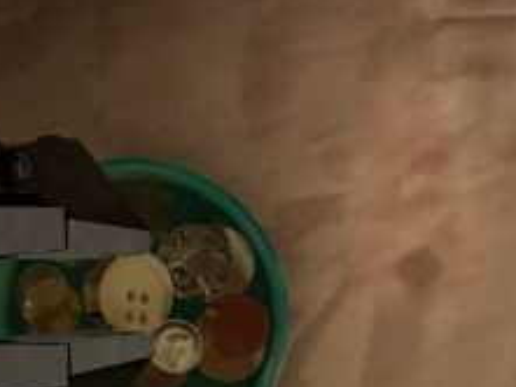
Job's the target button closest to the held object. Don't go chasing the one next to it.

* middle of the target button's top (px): [120, 294]
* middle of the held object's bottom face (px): [138, 294]
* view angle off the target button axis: 10°
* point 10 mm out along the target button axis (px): [114, 295]
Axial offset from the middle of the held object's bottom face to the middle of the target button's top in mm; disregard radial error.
Can't tell exactly from nearly end-on: about 13 to 34 mm. A side view would help.
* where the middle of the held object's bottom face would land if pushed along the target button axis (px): [151, 292]
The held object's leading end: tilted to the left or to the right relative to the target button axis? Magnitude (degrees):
Hard to tell from this view: somewhere between 20° left and 20° right. A closer look or another angle would help.
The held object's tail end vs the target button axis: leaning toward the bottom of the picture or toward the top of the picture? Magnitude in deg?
Can't tell exactly from this view: probably between 15° up and 24° down. I'd look again from closer, or from another side.
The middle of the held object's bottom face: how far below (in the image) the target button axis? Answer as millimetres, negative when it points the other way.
-0.4
